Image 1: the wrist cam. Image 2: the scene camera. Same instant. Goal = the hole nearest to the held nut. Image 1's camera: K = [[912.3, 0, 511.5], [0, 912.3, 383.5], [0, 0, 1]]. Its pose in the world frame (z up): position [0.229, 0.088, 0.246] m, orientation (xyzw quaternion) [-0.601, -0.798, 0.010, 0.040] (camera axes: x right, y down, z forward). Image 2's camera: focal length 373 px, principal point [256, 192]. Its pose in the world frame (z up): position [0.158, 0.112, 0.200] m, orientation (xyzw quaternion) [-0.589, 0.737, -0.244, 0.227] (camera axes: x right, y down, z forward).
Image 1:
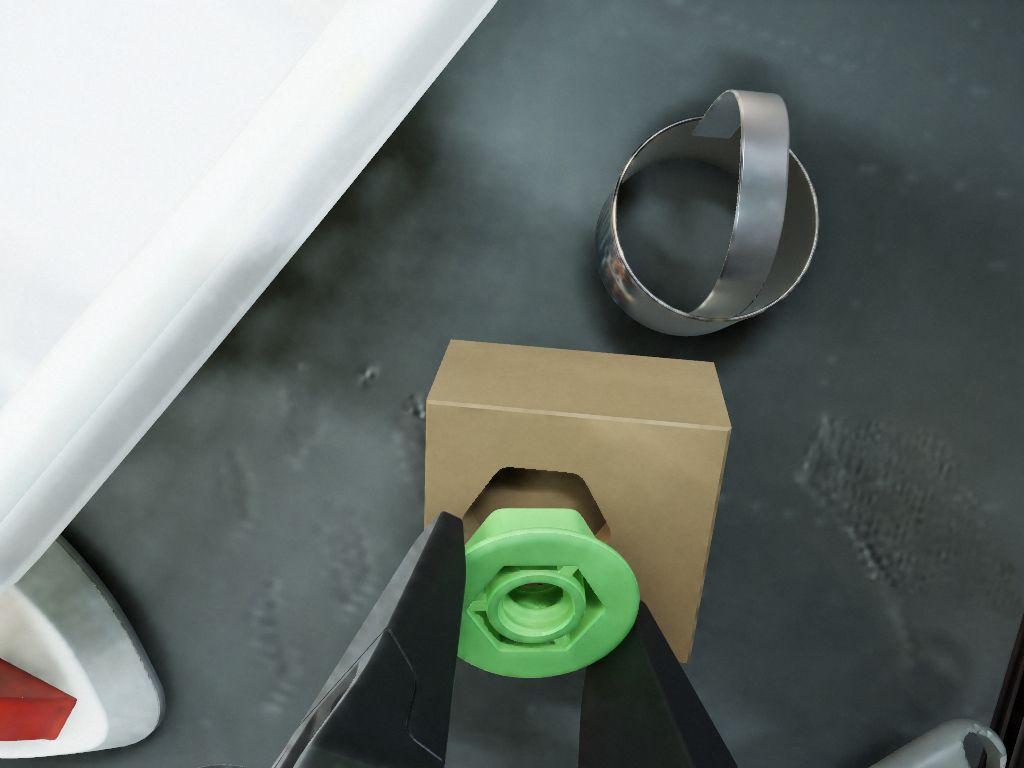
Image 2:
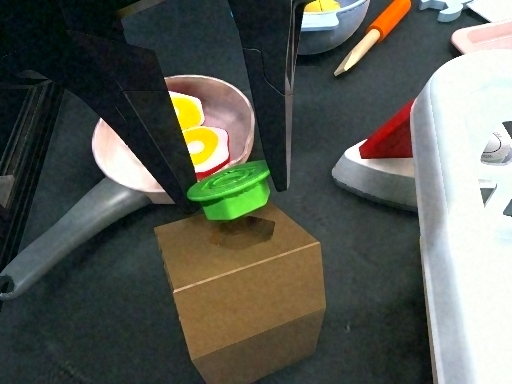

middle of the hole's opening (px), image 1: [536, 528]
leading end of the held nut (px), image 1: [531, 559]
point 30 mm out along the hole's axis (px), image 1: [523, 633]
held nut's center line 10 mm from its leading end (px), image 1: [535, 601]
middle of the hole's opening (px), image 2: [242, 231]
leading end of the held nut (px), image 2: [239, 205]
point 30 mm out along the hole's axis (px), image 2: [230, 161]
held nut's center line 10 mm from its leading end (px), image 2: [230, 182]
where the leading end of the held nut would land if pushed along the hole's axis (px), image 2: [244, 233]
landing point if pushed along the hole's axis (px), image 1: [536, 520]

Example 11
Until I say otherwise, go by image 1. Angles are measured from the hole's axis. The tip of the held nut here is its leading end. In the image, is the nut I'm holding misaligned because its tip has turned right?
No

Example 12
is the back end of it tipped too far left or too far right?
right

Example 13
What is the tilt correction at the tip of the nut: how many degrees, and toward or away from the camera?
8° away from the camera

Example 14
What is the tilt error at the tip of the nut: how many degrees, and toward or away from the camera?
8° toward the camera
